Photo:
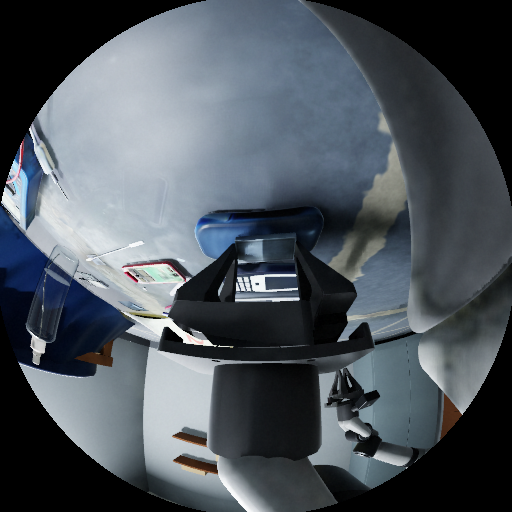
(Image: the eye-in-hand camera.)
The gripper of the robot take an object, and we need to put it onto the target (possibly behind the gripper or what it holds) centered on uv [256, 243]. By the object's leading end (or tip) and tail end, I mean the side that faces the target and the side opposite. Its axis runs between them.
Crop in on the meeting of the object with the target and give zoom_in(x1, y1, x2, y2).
zoom_in(120, 110, 400, 390)
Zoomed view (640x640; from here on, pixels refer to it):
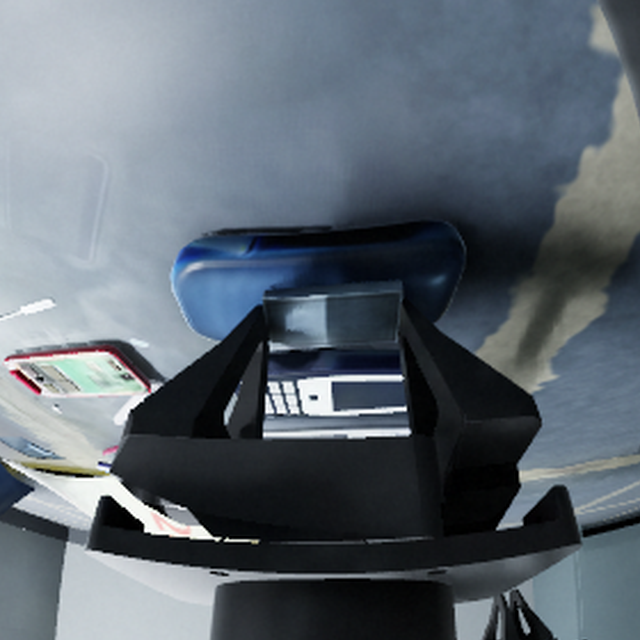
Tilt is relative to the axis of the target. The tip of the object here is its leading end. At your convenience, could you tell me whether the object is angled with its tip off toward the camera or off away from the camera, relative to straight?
Away
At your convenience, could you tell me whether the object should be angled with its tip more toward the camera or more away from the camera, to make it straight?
Toward
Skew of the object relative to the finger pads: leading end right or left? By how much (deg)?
Unclear from this view: somewhere between 18° left and 19° right. A closer look or another angle would help.
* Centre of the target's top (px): [312, 305]
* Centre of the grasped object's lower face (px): [331, 312]
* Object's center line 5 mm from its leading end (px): [331, 321]
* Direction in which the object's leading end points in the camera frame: [0.03, -0.76, 0.64]
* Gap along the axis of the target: 2.9 mm
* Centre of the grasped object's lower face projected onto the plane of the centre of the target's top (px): [331, 306]
